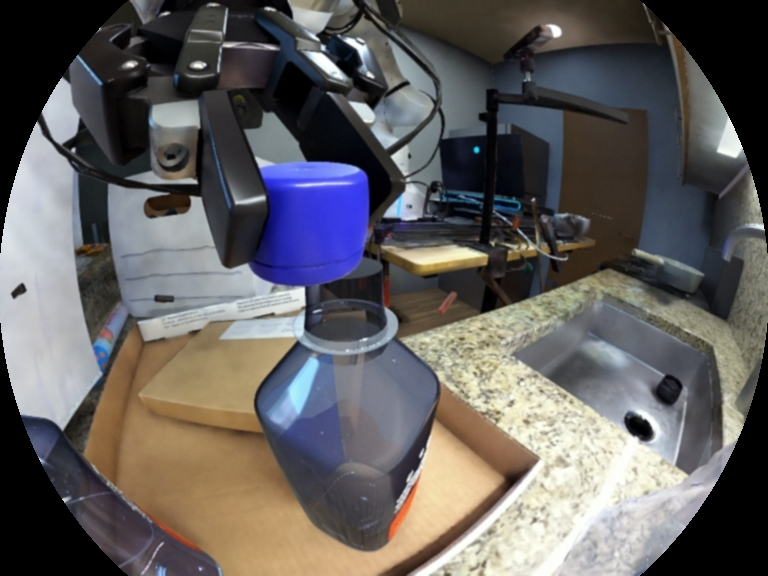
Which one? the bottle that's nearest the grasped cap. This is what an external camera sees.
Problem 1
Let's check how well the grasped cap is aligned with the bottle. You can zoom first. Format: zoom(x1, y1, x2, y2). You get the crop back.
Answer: zoom(160, 140, 450, 430)
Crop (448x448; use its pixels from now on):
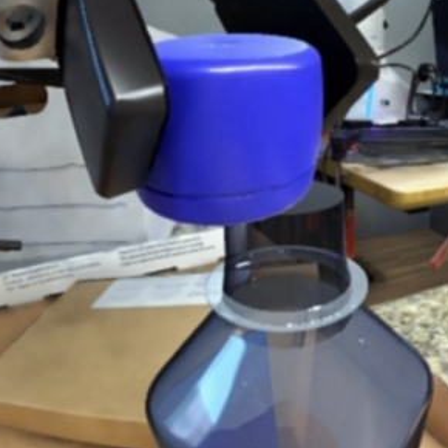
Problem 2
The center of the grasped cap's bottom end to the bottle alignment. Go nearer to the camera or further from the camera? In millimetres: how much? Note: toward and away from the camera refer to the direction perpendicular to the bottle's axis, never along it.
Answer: 8 mm further
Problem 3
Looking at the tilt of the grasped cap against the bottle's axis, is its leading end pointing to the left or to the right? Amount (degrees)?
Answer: 1 degree left
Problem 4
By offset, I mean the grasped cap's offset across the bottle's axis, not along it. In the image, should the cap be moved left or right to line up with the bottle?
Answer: Right
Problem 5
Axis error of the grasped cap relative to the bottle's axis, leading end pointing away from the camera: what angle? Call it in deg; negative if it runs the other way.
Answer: 12
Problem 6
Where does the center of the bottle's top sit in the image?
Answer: (283, 193)
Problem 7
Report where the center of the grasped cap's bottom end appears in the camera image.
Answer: (224, 179)
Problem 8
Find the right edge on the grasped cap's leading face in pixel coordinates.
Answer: (312, 176)
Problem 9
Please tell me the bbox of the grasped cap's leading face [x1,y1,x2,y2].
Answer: [136, 145, 313, 229]
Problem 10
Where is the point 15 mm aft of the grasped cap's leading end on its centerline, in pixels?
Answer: (221, 89)
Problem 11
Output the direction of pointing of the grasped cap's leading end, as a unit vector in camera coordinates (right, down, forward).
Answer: [-0.09, 0.83, 0.55]
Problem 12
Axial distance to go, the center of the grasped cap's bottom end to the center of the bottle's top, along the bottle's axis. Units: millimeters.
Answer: 5 mm
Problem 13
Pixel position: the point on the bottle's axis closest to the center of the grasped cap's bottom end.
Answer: (283, 165)
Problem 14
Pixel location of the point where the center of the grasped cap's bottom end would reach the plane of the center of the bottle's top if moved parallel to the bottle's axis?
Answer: (226, 210)
